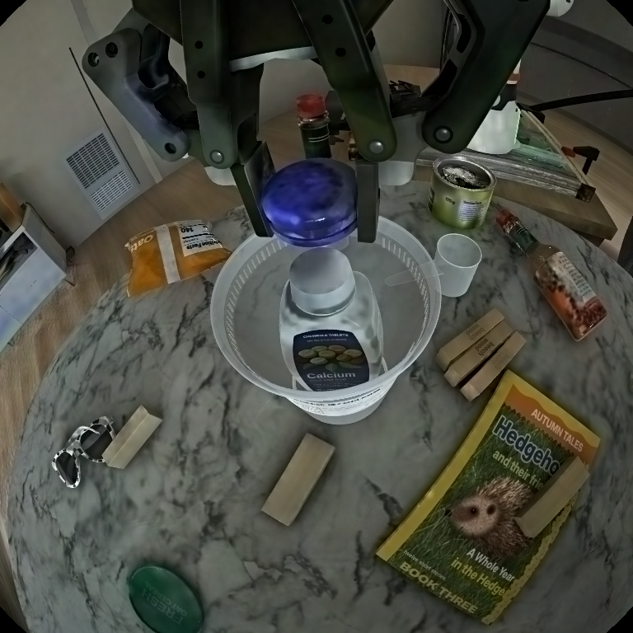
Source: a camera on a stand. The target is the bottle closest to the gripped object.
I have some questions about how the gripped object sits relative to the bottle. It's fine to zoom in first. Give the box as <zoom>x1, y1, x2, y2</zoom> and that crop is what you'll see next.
<zoom>180, 140, 400, 360</zoom>
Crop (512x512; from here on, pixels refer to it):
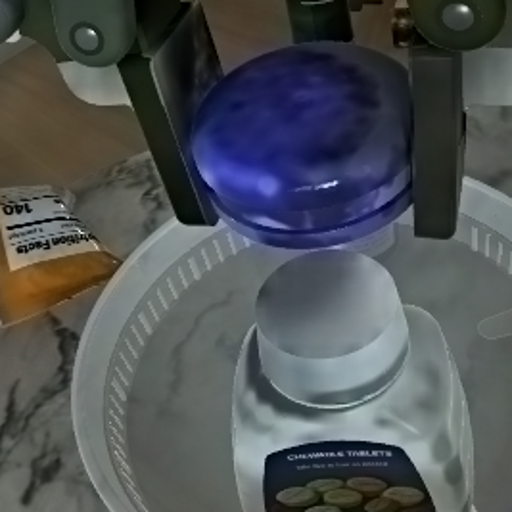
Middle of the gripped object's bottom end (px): (317, 164)
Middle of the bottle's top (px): (325, 300)
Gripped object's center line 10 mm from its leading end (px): (308, 123)
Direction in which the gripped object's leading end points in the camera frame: [0.16, 0.44, 0.89]
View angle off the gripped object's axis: 47°
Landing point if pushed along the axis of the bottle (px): (338, 286)
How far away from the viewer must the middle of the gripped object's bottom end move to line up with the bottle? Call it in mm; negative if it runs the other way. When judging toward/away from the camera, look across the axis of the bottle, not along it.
-3.2
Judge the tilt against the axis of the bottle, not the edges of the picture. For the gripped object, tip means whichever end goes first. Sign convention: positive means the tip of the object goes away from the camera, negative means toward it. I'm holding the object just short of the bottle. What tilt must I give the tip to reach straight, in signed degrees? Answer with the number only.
-5
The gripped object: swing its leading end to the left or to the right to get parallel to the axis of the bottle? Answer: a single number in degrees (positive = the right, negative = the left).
-2
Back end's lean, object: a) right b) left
b
